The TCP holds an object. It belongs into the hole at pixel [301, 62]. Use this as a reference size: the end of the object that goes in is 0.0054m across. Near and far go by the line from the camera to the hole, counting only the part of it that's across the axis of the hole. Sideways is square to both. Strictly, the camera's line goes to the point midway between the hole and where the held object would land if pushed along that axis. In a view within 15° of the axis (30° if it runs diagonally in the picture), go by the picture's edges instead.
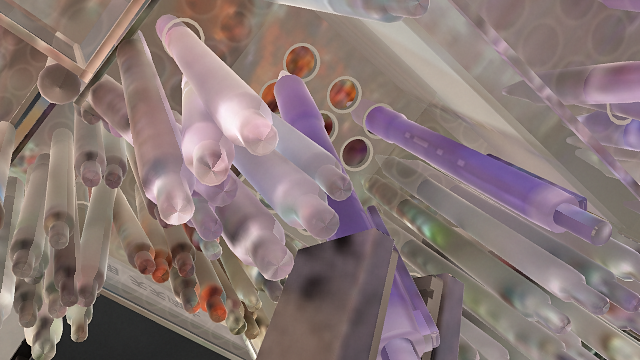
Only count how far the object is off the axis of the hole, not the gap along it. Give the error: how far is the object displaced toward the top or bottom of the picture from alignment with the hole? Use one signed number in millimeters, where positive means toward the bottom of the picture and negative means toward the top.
+6 mm

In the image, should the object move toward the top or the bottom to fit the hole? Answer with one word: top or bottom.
top

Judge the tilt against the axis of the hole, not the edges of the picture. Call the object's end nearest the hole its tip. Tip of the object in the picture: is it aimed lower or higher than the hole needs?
higher

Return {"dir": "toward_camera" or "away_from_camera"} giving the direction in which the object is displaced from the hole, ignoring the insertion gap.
{"dir": "toward_camera"}

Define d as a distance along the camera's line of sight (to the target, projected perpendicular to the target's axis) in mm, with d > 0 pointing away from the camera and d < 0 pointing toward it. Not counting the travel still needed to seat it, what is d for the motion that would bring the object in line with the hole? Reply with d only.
6

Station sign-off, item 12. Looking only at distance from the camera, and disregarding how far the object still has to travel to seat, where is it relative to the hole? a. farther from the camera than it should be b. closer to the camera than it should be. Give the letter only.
b

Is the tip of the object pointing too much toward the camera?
No
